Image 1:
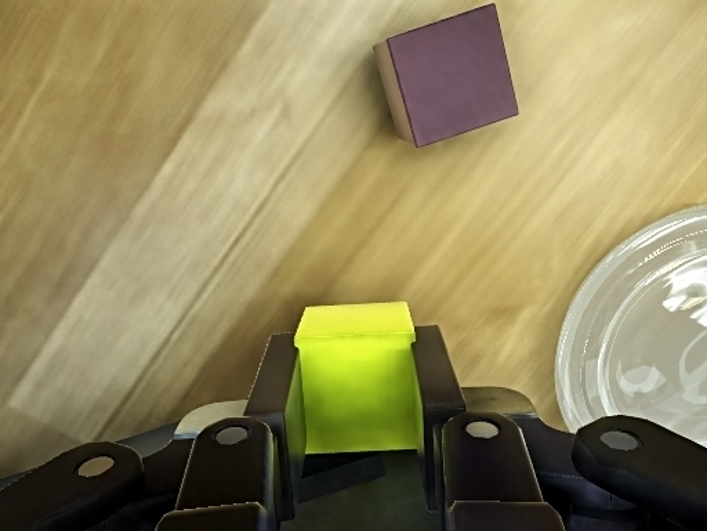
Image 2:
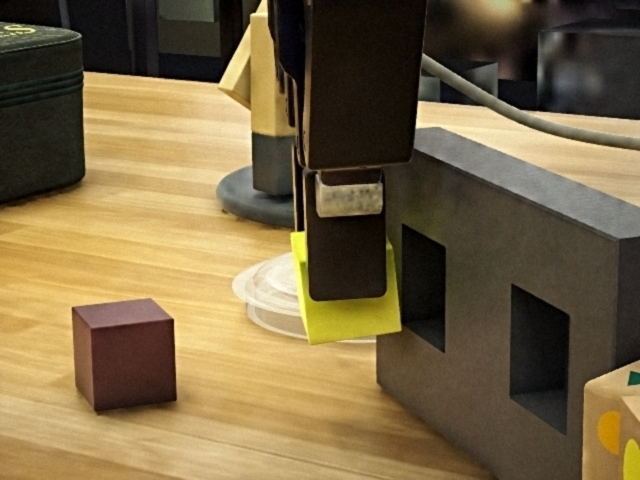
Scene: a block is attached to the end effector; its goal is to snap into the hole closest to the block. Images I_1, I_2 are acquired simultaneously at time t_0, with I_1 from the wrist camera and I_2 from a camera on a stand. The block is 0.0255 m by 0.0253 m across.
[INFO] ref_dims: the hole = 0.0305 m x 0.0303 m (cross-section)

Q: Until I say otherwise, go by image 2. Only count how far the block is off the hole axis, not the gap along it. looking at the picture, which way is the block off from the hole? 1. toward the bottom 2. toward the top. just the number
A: 2
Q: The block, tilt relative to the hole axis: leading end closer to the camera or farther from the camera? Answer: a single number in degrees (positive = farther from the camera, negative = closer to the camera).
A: -16
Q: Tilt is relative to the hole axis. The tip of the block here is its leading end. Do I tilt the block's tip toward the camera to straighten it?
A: No.
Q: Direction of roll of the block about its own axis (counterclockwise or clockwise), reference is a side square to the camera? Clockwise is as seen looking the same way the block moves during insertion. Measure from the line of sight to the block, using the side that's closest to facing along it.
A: Clockwise
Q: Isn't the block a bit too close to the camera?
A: No
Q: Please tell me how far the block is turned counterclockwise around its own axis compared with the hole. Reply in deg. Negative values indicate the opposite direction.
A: -5
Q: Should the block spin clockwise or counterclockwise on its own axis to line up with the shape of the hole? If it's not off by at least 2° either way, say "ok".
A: Counterclockwise
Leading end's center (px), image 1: (361, 425)
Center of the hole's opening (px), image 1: (317, 454)
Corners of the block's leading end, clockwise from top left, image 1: (313, 405), (410, 400), (420, 449), (302, 455)
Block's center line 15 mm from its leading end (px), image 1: (357, 365)
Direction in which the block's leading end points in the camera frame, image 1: [0.06, 0.98, 0.19]
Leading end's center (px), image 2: (390, 274)
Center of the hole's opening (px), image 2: (422, 287)
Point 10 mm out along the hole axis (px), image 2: (390, 290)
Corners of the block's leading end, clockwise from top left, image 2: (379, 218), (393, 248), (402, 331), (388, 298)
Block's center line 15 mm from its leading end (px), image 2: (339, 282)
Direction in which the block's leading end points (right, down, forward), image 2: [0.99, -0.15, 0.07]
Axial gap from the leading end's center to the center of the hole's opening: 4.6 mm
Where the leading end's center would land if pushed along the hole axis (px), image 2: (405, 272)
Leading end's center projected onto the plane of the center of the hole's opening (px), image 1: (367, 441)
